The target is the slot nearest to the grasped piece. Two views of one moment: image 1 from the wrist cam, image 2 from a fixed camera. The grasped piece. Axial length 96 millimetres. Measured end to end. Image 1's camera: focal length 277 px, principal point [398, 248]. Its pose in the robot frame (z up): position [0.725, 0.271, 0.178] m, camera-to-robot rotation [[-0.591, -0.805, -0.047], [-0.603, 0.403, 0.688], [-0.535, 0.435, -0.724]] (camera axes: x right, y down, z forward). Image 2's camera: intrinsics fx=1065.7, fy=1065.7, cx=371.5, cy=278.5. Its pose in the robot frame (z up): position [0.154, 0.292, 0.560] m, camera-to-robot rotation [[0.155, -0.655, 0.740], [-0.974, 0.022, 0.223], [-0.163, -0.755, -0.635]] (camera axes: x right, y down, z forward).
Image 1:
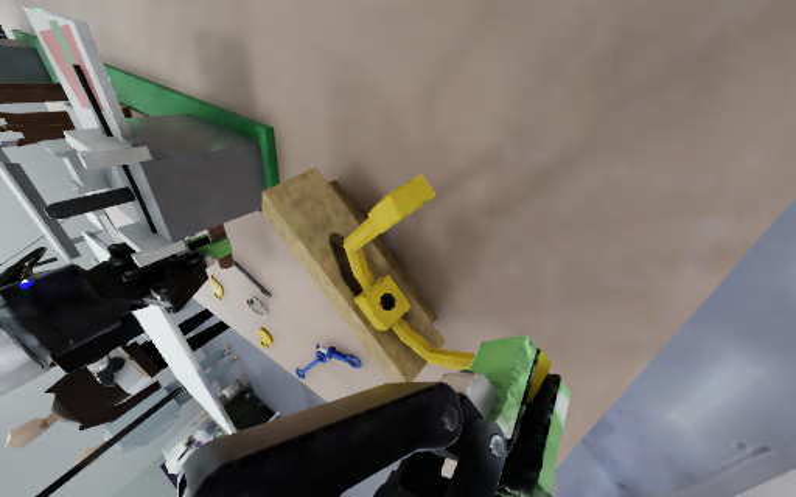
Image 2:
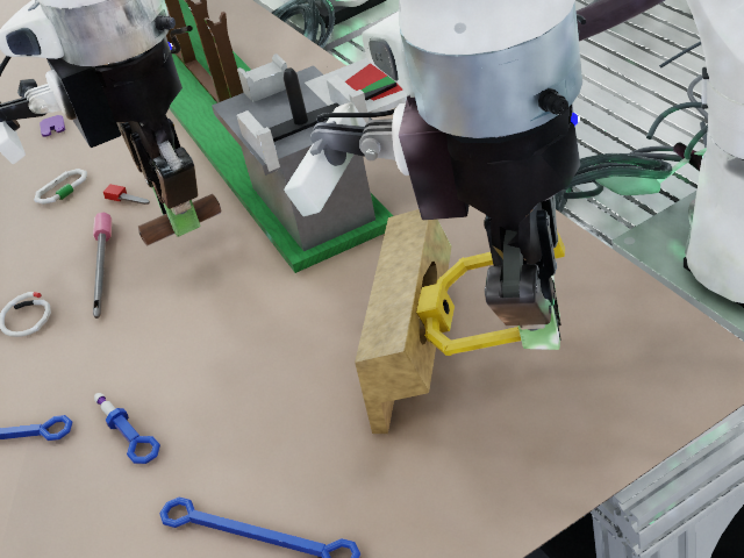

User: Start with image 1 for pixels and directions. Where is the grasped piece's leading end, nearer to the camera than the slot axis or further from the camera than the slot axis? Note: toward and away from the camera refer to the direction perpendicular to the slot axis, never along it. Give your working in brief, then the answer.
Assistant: Image 1: leading end at [377, 303], slot at [368, 283]
Image 2: leading end at [425, 311], slot at [428, 301]
Let g be the gap along the axis, d the offset away from image 1's camera, and s the offset downward in image 1
s ≈ 14.9 mm
In image 1 it looks 0.1 mm out along the axis: 0.37 g + 0.92 d - 0.1 s = 0.1
In image 2 it looks -3.8 mm out along the axis: 0.94 g + 0.12 d - 0.33 s = -3.8
Solving: g = 1.0 mm, d = 1.3 mm
=> Further

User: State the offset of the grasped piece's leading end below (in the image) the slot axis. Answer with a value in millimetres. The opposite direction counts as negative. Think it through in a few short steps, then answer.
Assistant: Leading end at [377, 303], slot at [368, 283]
Gap along the axis ≈ 1.0 mm
Pushed straight in, it lands at [377, 303]
Its miss has a component of 22.1 px toward the bottom of the picture
Scale that way ≈ 1.48 px/mm
Offset = 22.1 / 1.48 = 14.9 mm
=> +14.9

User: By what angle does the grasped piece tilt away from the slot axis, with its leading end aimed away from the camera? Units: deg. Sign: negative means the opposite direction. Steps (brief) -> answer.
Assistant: Leading end at [377, 303]
50 mm back along its center line: [415, 297]
If it were straight, that would be at [413, 294]
The difference has a component of 0.6 px further from the camera
At about 1.68 px/mm, that's 0.6 / 1.68 = 0.4 mm
Its tail end leans asin(0.4 / 50) = 0° that way
=> 0

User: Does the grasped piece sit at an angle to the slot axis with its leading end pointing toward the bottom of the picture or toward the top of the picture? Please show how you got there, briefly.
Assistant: Leading end at [377, 303]
50 mm back along its center line: [415, 297]
If it were straight, that would be at [413, 294]
The difference has a component of 3.5 px toward the bottom of the picture
At about 1.95 px/mm, that's 3.5 / 1.95 = 1.8 mm
Its tail end leans asin(1.8 / 50) = 2° that way, so its leading end points toward the top of the picture
=> Up
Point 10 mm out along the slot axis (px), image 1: [373, 280]
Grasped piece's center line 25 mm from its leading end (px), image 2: [458, 304]
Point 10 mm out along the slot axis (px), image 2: [441, 298]
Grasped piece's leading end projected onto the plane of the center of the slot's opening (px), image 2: [424, 311]

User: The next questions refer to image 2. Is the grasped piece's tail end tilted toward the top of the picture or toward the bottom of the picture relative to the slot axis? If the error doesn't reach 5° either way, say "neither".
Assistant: neither

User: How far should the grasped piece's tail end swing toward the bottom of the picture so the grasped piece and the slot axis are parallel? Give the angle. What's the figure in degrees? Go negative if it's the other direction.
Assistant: -1
